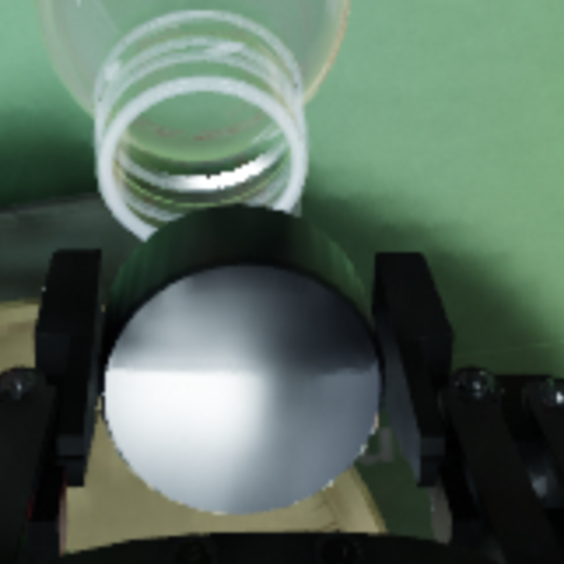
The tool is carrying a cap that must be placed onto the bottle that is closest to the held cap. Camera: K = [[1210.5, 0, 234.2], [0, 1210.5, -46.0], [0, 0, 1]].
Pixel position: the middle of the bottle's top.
(202, 171)
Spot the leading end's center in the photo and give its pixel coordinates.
(236, 326)
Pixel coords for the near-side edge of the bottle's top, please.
(196, 79)
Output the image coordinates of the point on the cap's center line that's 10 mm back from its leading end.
(240, 362)
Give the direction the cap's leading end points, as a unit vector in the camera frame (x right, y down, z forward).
[-0.05, -0.21, 0.98]
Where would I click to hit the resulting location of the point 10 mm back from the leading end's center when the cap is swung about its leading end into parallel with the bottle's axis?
(240, 374)
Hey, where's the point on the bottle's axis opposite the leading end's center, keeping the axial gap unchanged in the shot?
(206, 237)
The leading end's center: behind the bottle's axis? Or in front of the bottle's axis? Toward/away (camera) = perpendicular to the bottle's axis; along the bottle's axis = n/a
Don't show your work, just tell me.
behind
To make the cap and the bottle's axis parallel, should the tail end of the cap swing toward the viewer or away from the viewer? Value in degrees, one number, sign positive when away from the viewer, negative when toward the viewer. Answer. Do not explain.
12.4
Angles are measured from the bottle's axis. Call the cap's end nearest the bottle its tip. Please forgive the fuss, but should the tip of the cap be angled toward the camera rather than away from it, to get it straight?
Yes
